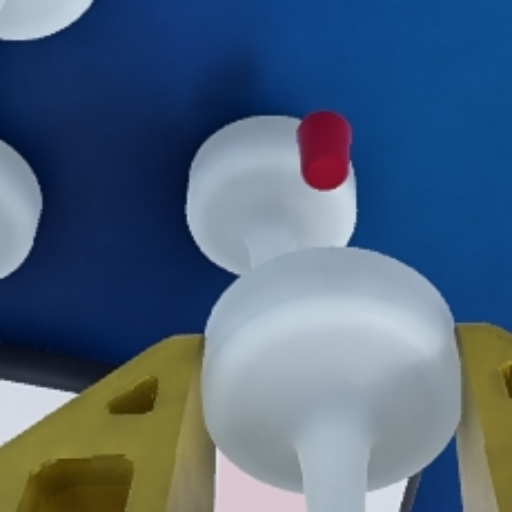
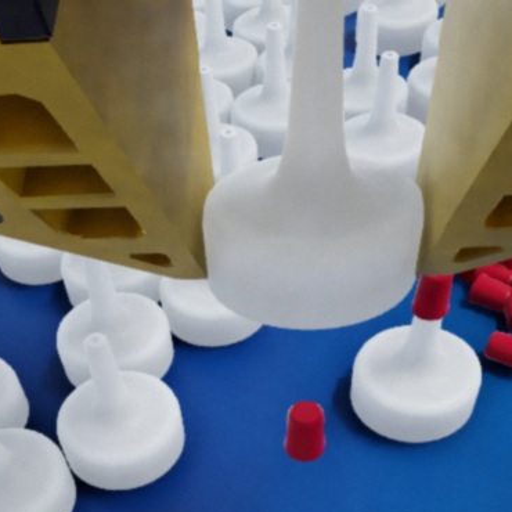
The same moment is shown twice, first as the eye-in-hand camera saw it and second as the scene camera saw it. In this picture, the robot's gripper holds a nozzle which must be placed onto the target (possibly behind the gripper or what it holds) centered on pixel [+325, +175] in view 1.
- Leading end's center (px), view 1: (330, 350)
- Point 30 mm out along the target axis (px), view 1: (329, 319)
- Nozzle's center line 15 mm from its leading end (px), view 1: (333, 431)
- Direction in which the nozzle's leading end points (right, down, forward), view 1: [0.00, -0.63, 0.77]
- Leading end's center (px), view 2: (309, 269)
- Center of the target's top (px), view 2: (305, 411)
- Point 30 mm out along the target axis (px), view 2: (309, 284)
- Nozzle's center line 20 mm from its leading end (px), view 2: (315, 131)
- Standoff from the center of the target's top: 34.0 mm
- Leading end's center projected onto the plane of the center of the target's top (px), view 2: (305, 417)
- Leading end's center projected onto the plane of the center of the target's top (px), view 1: (324, 183)
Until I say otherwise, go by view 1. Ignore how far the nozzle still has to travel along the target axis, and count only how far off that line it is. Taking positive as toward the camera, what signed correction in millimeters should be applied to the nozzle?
+1.5 mm
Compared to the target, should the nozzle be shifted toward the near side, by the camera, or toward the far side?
Toward the near side, 1.5 mm.
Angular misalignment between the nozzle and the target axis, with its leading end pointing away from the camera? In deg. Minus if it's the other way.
8
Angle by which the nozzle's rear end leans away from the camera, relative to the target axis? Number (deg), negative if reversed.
-8
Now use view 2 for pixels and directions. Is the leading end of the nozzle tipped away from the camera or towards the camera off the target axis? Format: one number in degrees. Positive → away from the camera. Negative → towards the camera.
-8
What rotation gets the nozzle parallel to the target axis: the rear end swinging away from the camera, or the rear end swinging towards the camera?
Towards
